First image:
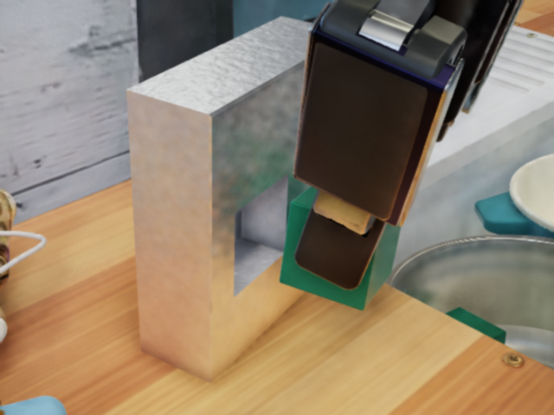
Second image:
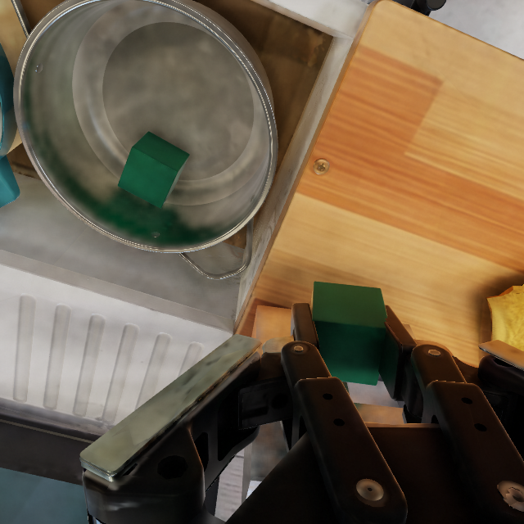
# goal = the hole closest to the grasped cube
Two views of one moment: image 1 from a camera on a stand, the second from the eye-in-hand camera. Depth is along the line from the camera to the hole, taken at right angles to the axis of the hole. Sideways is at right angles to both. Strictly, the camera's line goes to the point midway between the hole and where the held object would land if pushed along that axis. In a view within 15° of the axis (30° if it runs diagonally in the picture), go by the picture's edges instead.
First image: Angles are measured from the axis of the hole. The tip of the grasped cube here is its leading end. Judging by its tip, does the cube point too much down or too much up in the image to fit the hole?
down
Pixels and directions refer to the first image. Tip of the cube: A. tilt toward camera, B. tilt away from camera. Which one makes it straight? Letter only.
B
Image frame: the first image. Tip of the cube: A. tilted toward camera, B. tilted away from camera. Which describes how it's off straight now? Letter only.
A
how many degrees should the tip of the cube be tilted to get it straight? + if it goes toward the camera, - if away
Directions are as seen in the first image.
-6°
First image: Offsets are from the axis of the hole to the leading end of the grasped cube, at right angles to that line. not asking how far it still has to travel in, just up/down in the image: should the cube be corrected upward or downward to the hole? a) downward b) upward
a
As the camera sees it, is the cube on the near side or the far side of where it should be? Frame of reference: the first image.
the far side
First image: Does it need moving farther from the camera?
No.
